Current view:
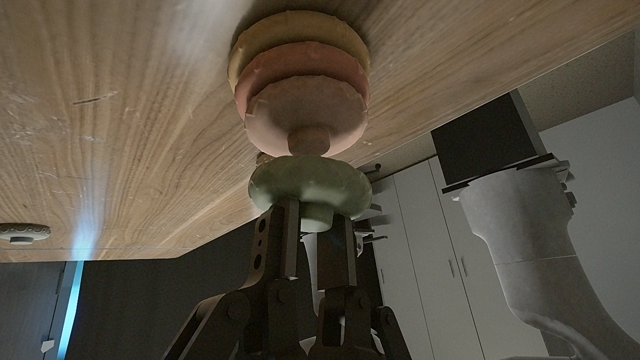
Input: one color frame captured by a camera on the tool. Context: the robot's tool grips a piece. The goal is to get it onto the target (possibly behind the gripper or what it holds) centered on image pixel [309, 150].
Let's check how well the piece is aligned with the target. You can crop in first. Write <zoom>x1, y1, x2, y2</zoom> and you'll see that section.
<zoom>220, 100, 370, 250</zoom>
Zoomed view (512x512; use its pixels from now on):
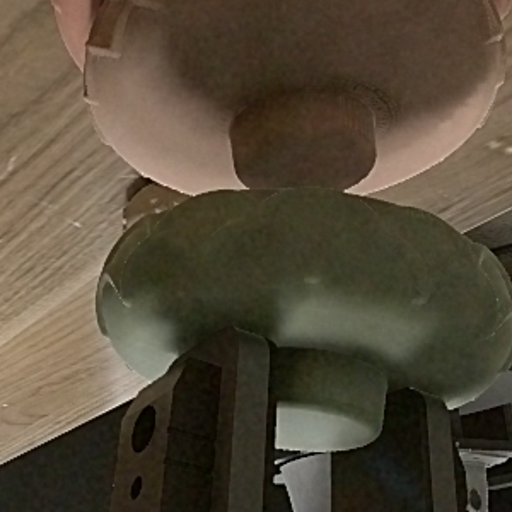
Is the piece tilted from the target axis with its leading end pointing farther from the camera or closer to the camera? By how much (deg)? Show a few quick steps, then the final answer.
If it were straight, the piece would be seen about 69° from end-on
It's seen about 64° from end-on
Its tail end leans 69 - 64 = 5° closer to the camera, so its leading end points farther from the camera
Final answer: 5° farther
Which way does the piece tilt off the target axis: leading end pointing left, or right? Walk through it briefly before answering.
Leading end at (312, 277)
20 mm back along its center line: (302, 391)
If it were straight, that would be at (325, 394)
The difference has a component of 22.4 px left
At about 6.35 px/mm, that's 22.4 / 6.35 = 3.5 mm
Its tail end leans asin(3.5 / 20) = 10° that way, so its leading end points right
Final answer: Right
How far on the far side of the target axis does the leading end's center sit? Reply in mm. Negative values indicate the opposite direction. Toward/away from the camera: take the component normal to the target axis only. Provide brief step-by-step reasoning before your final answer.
Leading end at (312, 277), target at (306, 171)
Gap along the axis ≈ 21.6 mm
Pushed straight on, it lands at (301, 162)
Its miss has a component of 9.0 px closer to the camera
Scale that way ≈ 2.67 px/mm
Offset = 9.0 / 2.67 = 3.4 mm
Final answer: -3.4
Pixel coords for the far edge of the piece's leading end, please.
(318, 346)
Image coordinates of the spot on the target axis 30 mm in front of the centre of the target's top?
(323, 330)
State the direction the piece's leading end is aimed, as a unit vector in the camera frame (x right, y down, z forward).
[0.07, -0.90, 0.44]
